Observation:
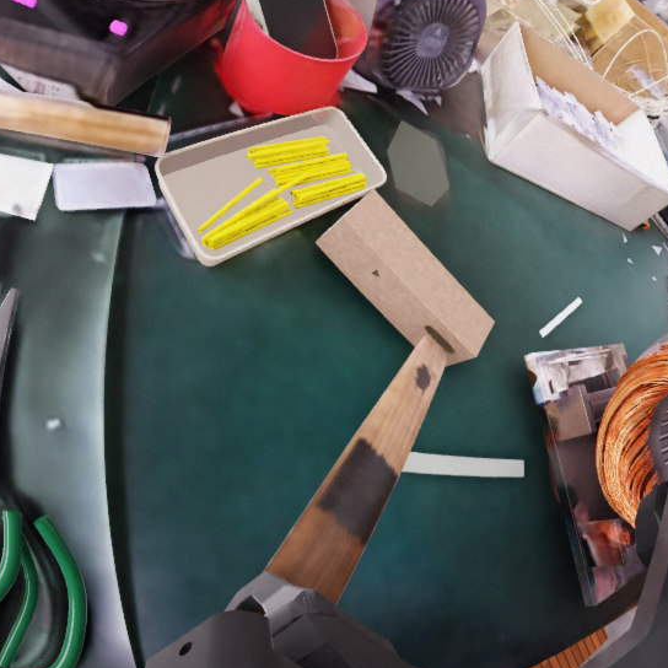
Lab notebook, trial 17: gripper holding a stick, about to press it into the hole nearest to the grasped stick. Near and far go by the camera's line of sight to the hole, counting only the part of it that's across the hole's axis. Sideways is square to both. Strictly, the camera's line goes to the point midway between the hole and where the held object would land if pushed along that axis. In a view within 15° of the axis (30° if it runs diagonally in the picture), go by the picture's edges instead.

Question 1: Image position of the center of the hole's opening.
[440, 340]

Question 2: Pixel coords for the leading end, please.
[437, 344]

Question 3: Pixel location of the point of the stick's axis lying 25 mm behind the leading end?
[426, 365]

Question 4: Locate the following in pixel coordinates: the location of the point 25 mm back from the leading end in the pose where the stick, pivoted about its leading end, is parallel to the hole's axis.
[419, 374]

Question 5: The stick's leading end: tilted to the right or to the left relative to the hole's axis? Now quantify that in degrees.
2° left

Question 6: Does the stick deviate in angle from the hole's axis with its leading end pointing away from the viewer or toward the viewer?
Away

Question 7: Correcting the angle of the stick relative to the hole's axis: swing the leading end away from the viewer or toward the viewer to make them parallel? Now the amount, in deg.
23° toward
